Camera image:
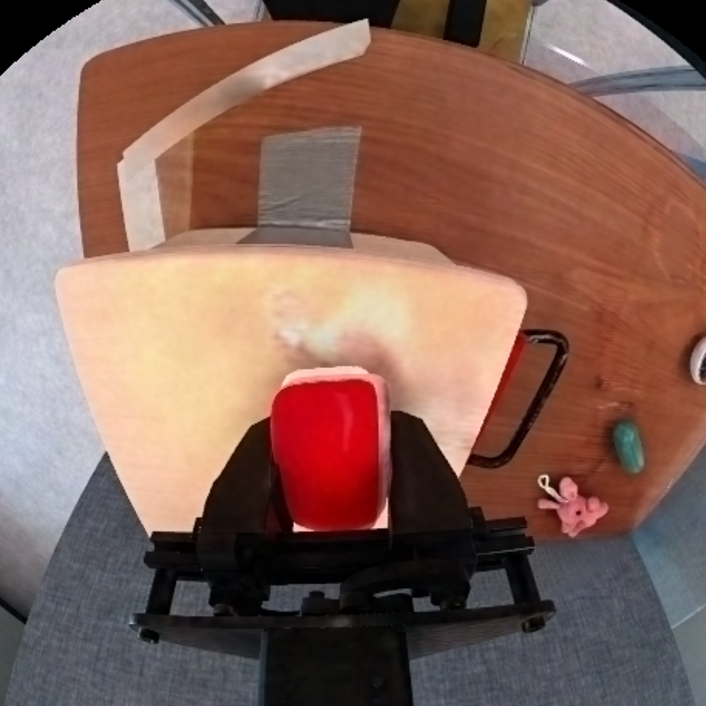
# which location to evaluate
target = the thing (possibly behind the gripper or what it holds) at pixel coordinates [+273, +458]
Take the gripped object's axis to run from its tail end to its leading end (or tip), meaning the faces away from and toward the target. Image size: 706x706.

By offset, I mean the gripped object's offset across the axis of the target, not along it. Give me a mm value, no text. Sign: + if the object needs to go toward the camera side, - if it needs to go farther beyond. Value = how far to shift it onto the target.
-23.0
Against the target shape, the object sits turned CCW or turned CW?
CCW
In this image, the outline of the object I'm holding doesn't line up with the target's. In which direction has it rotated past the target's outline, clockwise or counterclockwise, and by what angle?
Counterclockwise, 9°.
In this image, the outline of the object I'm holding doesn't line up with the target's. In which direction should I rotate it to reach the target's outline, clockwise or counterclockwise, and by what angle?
Clockwise, 9°.
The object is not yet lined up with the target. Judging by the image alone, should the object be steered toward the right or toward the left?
Toward the left
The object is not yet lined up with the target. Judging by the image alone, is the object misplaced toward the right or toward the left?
Toward the right
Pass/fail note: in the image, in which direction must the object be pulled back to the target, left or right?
Left
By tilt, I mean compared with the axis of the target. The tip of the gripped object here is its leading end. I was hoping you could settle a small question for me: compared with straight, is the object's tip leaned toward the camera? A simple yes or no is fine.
No
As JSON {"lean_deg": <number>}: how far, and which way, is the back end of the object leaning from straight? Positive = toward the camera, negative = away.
{"lean_deg": 5}
